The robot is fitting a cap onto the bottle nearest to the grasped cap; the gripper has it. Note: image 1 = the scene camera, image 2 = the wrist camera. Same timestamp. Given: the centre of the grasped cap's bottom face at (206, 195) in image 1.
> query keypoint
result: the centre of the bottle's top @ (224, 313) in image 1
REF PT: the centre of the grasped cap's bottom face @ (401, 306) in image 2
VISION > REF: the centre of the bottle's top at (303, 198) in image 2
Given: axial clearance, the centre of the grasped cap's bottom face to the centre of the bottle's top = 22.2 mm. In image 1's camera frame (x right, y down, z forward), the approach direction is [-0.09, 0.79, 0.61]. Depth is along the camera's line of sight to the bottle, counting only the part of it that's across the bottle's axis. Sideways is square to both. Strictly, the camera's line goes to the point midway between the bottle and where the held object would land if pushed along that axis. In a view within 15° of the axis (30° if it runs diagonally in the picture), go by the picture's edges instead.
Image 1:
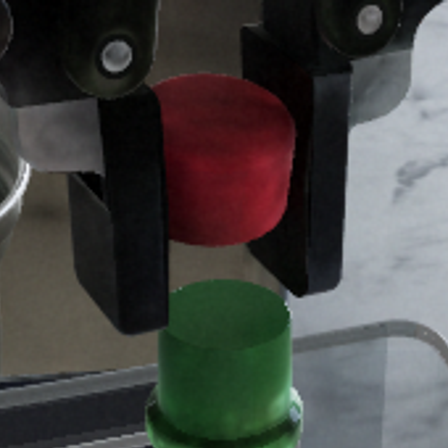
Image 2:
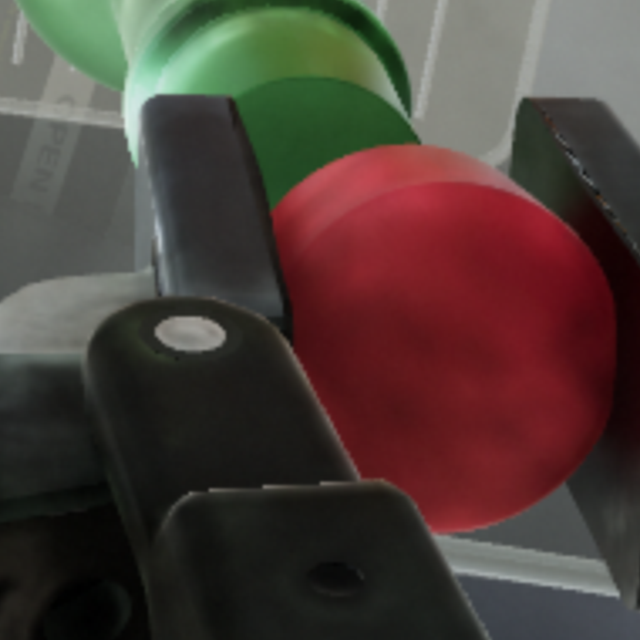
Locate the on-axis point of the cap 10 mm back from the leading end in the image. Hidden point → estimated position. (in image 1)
(210, 140)

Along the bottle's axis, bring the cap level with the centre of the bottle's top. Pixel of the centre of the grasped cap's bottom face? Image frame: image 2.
(345, 186)

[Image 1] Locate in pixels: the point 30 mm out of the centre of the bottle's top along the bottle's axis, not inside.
(224, 140)

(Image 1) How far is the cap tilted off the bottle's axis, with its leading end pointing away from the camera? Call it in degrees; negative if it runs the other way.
+9

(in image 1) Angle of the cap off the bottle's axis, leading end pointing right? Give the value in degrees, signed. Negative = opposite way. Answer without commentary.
-3

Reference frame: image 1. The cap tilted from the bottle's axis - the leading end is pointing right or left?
Left

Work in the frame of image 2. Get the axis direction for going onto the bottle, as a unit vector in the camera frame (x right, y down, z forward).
[-0.01, -0.27, 0.96]

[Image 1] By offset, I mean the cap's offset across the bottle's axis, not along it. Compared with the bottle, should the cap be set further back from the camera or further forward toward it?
Further back

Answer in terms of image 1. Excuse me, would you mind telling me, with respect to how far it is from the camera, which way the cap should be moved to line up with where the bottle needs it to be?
Farther from the camera

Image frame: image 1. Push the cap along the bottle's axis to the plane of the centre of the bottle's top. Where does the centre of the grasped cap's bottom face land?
(207, 321)

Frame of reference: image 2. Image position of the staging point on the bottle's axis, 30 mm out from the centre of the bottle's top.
(373, 371)
